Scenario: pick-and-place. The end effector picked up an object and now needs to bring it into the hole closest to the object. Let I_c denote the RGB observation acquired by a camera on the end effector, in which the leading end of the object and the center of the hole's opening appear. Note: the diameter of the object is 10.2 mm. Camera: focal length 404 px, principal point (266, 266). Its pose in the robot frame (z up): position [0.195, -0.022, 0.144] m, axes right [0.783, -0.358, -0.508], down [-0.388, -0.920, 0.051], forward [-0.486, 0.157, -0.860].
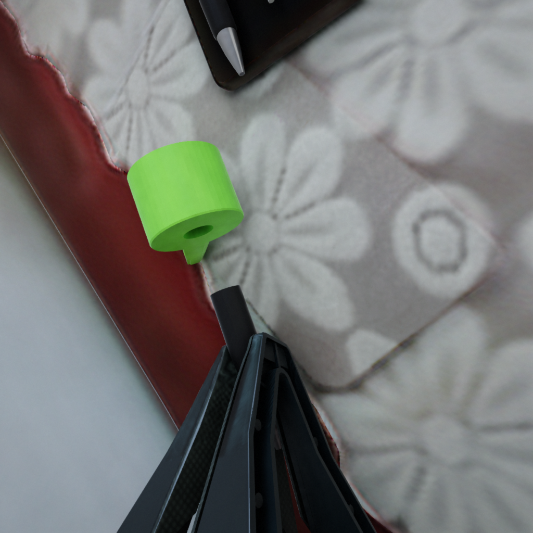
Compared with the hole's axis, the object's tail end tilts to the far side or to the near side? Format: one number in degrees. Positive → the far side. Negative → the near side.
-1

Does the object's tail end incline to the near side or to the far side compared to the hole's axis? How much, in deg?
Near side, 1°

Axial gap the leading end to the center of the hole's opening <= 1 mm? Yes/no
No

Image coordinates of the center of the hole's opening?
(198, 232)

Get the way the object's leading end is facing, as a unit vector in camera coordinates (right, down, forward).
[-0.34, -0.92, 0.18]

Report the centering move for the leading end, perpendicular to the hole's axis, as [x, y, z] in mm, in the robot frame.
[-6.6, 0.0, -6.2]

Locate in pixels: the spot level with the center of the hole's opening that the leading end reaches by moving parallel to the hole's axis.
(200, 223)

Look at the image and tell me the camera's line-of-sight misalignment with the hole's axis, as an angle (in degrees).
73°

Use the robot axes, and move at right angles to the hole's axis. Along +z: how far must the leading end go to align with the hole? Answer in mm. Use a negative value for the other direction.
-6.2

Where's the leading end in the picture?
(225, 291)

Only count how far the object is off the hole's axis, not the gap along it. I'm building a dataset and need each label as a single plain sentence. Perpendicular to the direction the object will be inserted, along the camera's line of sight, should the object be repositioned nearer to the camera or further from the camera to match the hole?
It should be repositioned further from the camera.

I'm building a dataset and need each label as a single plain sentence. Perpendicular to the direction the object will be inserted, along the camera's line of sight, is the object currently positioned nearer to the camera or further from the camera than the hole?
It is positioned nearer to the camera.

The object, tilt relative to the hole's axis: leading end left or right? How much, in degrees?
Right, 1°

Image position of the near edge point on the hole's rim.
(196, 227)

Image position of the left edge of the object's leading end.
(210, 296)

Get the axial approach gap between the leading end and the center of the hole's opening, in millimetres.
24.2 mm
